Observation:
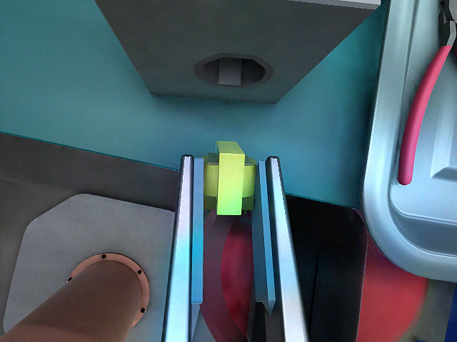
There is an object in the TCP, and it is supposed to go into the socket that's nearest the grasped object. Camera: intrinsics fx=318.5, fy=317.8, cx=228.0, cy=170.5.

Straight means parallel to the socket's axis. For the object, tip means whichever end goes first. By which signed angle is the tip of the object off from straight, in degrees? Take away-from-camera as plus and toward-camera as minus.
-15°
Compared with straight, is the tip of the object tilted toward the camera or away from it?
The tip is tilted 15° toward the camera.
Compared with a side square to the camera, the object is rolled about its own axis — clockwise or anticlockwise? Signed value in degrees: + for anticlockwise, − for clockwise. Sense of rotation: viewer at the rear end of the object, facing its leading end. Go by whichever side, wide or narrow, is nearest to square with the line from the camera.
-5
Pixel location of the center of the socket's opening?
[233, 73]
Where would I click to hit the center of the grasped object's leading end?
[229, 146]
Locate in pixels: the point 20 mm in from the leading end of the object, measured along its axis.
[226, 201]
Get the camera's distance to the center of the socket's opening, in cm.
11.9 cm
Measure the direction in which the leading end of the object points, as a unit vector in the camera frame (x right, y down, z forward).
[0.05, -0.97, -0.24]
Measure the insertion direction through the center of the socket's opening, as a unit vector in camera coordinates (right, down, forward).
[0.06, -1.00, 0.02]
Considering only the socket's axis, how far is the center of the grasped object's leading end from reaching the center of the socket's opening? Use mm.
26.5 mm
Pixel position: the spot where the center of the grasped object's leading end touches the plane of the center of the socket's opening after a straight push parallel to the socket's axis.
[233, 70]
